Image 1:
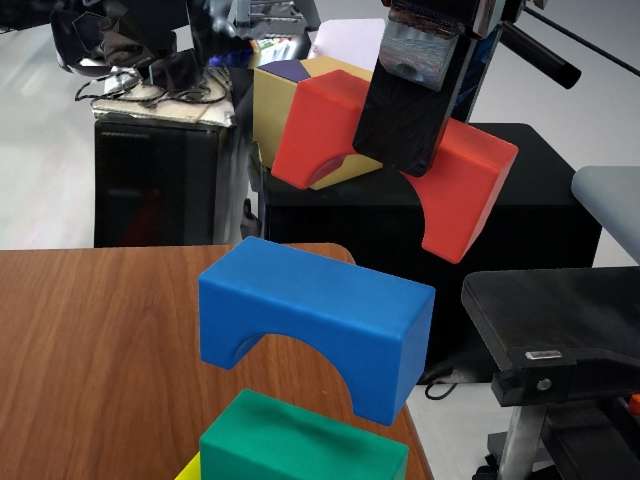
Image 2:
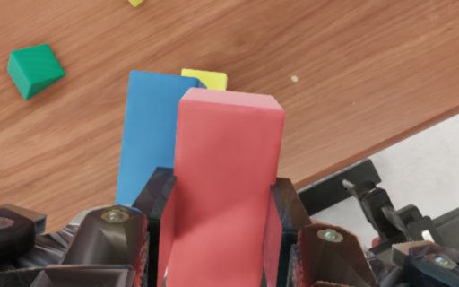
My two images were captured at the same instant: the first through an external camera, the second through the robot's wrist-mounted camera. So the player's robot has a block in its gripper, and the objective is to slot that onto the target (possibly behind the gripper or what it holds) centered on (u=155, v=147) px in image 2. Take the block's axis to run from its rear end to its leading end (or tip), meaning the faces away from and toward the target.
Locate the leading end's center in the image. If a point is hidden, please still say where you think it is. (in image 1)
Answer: [377, 204]
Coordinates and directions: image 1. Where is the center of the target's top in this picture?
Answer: [317, 280]
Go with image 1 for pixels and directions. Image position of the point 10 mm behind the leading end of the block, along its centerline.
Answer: [388, 175]
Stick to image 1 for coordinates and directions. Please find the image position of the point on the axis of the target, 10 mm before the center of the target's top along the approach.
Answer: [318, 248]
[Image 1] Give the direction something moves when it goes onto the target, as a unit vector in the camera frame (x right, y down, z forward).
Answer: [-0.05, 0.88, 0.47]
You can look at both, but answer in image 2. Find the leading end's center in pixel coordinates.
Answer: [223, 172]
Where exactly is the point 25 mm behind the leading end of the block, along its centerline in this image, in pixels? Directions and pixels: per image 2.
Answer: [222, 201]
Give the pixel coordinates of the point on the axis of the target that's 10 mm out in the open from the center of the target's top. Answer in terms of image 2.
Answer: [147, 148]
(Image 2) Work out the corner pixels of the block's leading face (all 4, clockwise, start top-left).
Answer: [189, 86], [273, 95], [252, 247], [177, 241]
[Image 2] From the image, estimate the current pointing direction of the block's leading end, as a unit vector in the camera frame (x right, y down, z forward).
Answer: [-0.01, -0.27, 0.96]
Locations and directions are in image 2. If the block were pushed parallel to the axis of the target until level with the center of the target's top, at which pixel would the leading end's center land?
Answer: [225, 168]
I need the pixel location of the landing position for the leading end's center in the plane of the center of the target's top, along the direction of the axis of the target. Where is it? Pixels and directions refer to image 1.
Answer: [373, 241]
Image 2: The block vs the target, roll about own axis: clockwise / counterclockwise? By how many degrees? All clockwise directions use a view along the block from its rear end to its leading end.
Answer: Counterclockwise, 1 degree
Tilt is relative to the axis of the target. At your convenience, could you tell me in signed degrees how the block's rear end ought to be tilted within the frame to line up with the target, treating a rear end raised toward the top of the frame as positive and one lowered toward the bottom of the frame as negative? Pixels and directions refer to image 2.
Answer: +14°
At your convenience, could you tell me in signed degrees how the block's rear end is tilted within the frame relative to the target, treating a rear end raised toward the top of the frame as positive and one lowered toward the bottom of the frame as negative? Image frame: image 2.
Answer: -14°
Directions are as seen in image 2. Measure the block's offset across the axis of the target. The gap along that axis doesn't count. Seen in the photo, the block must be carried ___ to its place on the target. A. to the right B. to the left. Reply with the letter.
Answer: B
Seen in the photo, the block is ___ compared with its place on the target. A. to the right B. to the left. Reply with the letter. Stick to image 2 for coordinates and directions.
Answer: A
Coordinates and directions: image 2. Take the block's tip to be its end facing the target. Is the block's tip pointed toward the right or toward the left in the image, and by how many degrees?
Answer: Toward the left, 4°
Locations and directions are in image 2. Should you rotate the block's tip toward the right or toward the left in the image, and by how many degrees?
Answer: Toward the right, 4°
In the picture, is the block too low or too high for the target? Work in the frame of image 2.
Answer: It's too low in the picture.
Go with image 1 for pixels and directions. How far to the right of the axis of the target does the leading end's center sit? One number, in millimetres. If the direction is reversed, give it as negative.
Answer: +15
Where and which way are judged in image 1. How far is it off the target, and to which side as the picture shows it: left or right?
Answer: 15 mm to the right
